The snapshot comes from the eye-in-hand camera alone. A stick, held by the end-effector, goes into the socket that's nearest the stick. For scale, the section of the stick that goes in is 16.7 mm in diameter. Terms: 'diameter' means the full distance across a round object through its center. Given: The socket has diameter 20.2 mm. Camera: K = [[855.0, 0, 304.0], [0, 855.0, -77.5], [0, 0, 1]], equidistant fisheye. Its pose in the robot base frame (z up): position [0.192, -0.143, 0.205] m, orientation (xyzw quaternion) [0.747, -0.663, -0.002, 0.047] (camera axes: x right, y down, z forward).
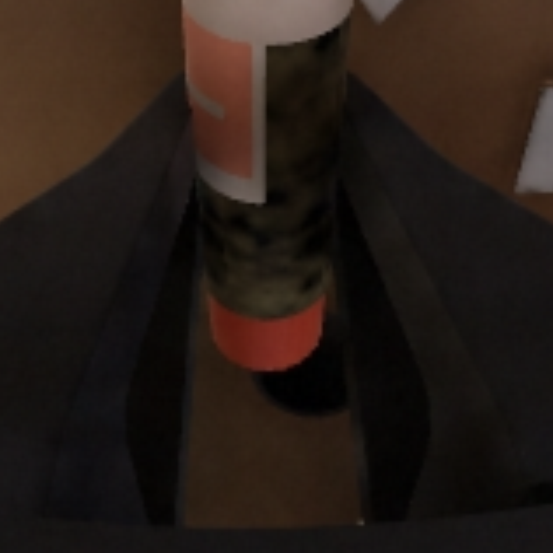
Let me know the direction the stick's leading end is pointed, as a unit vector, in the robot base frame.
[-0.90, -0.10, -0.42]

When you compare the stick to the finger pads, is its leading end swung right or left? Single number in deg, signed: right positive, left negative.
0

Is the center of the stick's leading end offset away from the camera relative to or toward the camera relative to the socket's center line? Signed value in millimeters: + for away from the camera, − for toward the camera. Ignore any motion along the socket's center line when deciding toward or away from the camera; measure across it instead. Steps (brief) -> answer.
Leading end at [266, 328], socket at [313, 362]
Gap along the axis ≈ 21.8 mm
Pushed straight in, it lands at [266, 389]
Its miss has a component of 29.3 px toward the camera
Scale that way ≈ 4.88 px/mm
Offset = 29.3 / 4.88 = 6.0 mm
So: -6.0

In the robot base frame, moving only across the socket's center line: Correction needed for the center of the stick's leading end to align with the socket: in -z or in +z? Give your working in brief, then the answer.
Move right ≈ 7.9 mm, along [0.08, -0.99, 0.07]
Move away from the camera ≈ 6.0 mm, along [0.48, -0.02, -0.88]
z: 7.9 × 0.07 + 6.0 × -0.88 = -4.7 mm
So: -z

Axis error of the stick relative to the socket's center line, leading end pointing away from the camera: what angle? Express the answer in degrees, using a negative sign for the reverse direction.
-4

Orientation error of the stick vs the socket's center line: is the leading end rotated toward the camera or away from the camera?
Toward

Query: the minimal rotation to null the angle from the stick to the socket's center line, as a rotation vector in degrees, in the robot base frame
[0, -4, 0]

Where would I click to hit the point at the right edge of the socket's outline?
[370, 363]

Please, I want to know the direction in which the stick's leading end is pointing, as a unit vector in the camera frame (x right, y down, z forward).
[-0.03, 0.88, 0.48]

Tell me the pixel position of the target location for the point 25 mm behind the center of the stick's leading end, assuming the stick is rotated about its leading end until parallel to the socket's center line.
[266, 234]
